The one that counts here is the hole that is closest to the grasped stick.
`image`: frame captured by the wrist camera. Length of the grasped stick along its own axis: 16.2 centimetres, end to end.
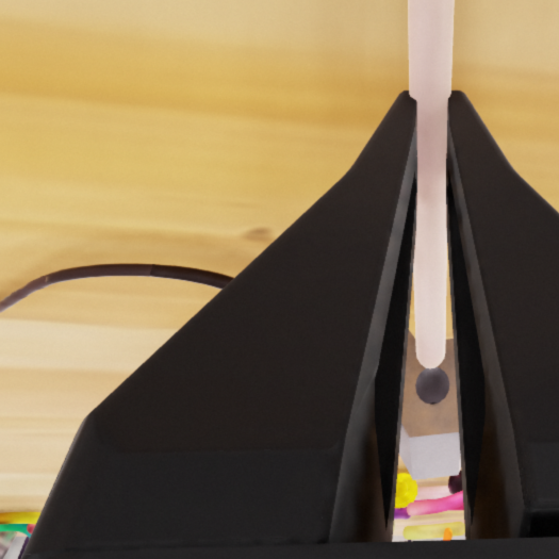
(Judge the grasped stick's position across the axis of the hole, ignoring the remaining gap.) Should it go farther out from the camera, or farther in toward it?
Farther in toward the camera, 2.4 mm.

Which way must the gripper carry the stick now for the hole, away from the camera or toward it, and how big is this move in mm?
Toward the camera, 2.4 mm.

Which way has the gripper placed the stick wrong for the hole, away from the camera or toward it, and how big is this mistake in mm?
Away from the camera, 2.4 mm.

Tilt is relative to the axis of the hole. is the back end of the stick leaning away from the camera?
yes
